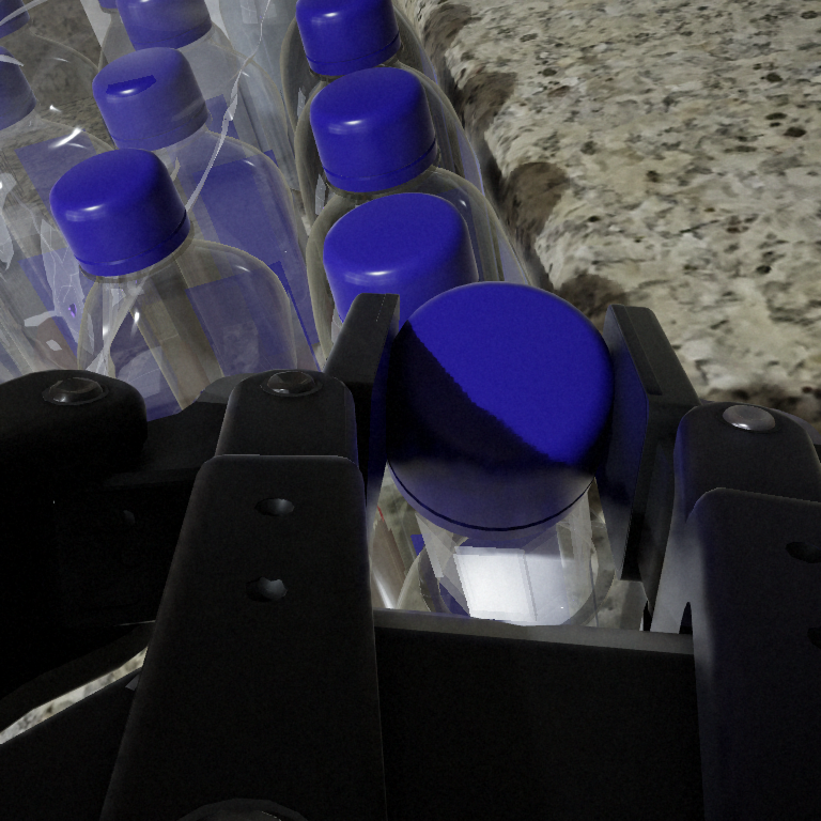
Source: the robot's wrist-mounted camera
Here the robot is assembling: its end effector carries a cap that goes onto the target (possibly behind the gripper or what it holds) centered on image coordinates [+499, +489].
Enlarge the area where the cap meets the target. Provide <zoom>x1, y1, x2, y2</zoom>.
<zoom>290, 200, 730, 640</zoom>
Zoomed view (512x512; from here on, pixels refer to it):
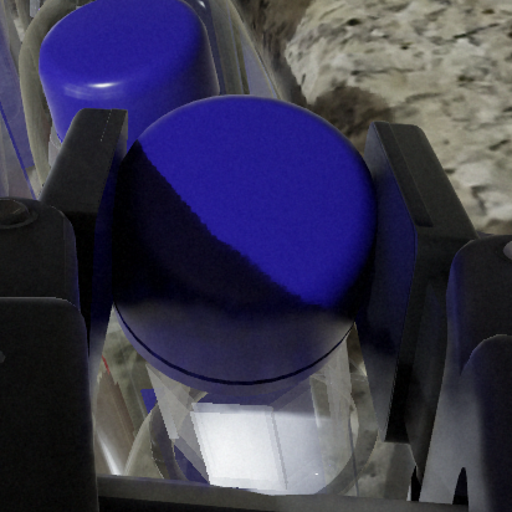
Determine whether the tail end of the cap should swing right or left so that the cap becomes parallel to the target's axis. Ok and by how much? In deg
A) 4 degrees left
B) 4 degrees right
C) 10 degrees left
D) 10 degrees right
C
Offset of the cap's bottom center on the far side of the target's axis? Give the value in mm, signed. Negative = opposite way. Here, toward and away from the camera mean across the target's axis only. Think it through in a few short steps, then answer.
Bottom at (234,281), target at (243,336)
Gap along the axis ≈ 7.3 mm
Pushed straight on, it lands at (242,320)
Its miss has a component of 16.6 px to the far side
Scale that way ≈ 5.94 px/mm
Offset = 16.6 / 5.94 = 2.8 mm
Answer: 2.8
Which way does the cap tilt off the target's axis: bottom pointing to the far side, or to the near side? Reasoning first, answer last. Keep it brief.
Bottom at (234,281)
20 mm back along its center line: (246,189)
If it were straight, that would be at (207,159)
The difference has a component of 31.5 px to the near side
At about 5.96 px/mm, that's 31.5 / 5.96 = 5.3 mm
Its tail end leans asin(5.3 / 20) = 15° that way, so its bottom points to the far side
Answer: far side
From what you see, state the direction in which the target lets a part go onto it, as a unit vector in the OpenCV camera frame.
[0.21, 0.70, 0.68]
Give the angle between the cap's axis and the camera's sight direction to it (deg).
30
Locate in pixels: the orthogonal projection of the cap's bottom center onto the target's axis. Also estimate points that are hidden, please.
(235,298)
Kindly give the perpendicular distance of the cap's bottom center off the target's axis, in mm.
2.8
